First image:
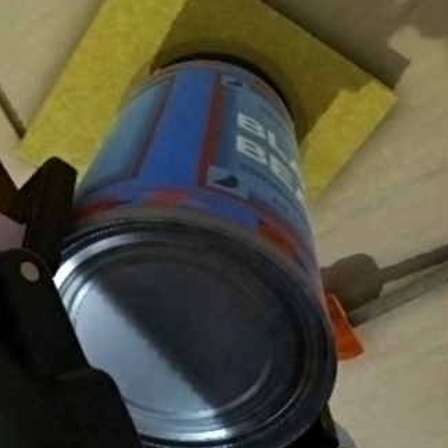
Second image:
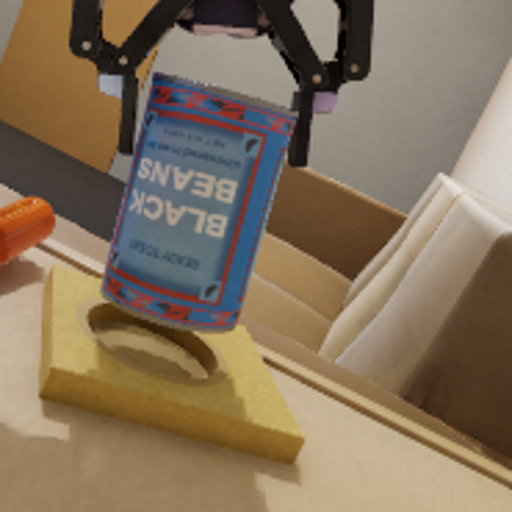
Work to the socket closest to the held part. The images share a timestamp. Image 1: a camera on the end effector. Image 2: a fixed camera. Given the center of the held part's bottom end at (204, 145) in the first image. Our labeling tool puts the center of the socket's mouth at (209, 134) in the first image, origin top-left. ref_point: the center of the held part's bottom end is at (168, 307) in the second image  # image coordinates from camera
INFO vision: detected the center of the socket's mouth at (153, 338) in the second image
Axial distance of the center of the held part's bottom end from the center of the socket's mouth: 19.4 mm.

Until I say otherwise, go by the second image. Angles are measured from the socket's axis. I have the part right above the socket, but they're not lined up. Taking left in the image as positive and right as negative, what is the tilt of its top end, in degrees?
9°
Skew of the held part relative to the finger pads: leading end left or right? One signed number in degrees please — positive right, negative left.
-11
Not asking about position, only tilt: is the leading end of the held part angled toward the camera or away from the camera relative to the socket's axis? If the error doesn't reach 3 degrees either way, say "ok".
toward
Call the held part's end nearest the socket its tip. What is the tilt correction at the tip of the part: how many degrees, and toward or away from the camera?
5° away from the camera
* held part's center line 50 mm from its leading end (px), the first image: (192, 209)
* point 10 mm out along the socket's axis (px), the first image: (206, 140)
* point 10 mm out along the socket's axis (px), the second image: (160, 322)
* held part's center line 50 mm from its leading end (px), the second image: (193, 214)
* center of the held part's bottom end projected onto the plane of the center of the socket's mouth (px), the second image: (154, 339)
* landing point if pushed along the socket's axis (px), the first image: (208, 133)
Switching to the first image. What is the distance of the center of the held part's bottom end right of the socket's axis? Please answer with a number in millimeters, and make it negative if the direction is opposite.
-0.3
